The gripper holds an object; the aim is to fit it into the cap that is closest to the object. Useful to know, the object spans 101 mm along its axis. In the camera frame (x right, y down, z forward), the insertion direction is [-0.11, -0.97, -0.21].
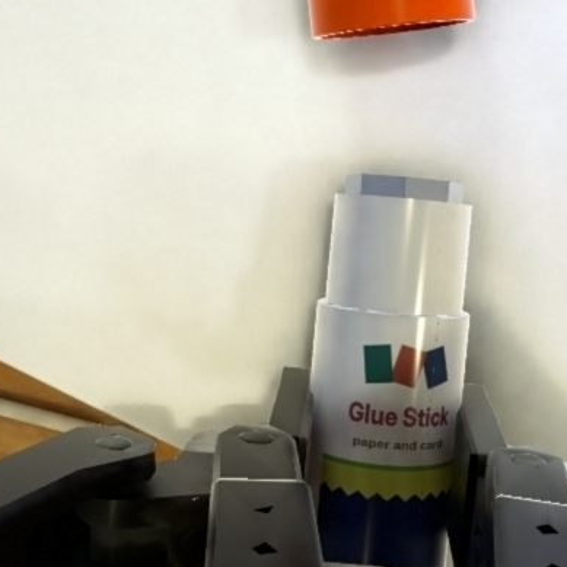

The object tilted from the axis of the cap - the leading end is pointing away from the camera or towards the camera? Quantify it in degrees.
10° away

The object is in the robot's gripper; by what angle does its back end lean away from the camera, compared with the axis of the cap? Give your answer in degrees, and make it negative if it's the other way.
-10

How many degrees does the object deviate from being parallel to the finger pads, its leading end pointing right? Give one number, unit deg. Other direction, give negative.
0

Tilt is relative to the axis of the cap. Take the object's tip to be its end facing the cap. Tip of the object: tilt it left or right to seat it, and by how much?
Left by 11°

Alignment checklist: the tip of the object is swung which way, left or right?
right

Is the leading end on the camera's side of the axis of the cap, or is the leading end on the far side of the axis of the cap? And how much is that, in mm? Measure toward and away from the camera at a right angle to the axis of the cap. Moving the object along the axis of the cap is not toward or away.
Hard to tell from this view: probably between 4.0 mm to the camera's side and 17.0 mm to the far side. I'd look again from closer, or from another side.

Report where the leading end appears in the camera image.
(405, 179)

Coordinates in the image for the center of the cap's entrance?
(393, 29)

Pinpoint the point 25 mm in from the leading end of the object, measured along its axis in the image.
(392, 318)

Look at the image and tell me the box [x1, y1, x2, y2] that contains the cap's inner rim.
[319, 20, 468, 38]

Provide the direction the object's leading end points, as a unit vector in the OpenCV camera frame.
[0.09, -0.99, -0.05]

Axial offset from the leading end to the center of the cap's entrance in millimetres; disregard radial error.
25.9 mm

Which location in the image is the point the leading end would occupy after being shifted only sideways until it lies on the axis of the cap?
(407, 180)

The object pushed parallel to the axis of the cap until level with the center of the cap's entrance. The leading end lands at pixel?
(390, 30)
